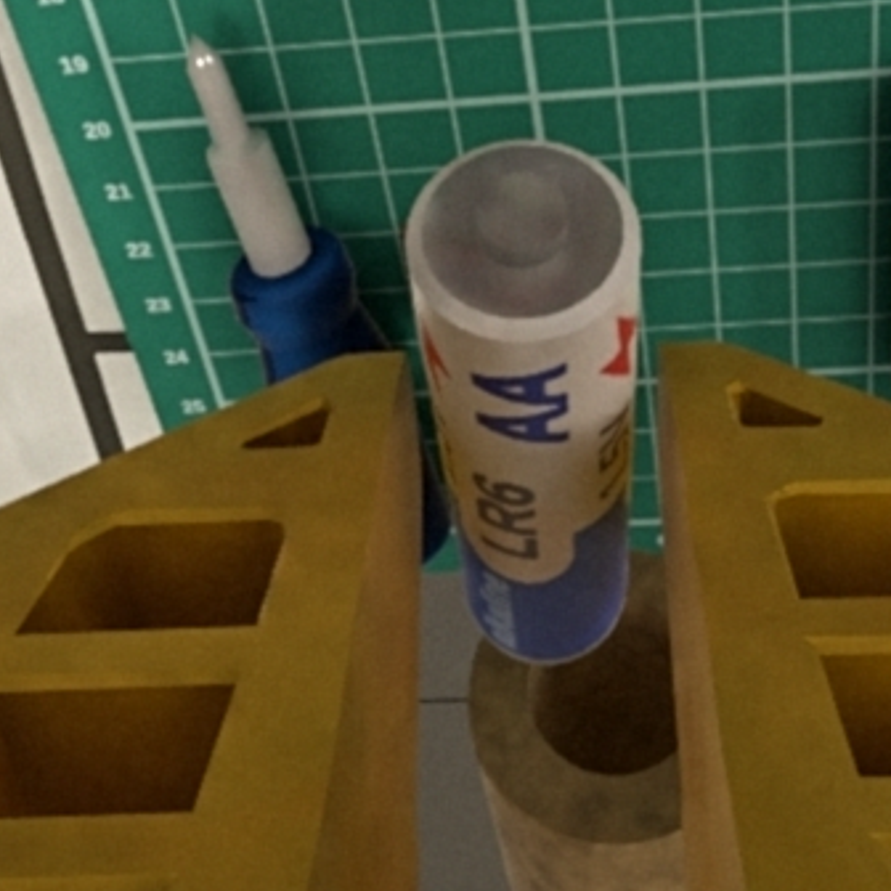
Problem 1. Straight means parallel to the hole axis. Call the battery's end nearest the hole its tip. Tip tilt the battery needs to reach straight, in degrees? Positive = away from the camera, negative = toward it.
-14°
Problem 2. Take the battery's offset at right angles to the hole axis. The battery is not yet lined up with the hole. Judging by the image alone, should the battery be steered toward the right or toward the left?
Toward the right
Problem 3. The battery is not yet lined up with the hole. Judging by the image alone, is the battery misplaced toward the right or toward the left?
Toward the left
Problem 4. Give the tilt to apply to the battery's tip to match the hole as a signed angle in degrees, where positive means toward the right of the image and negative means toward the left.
+3°
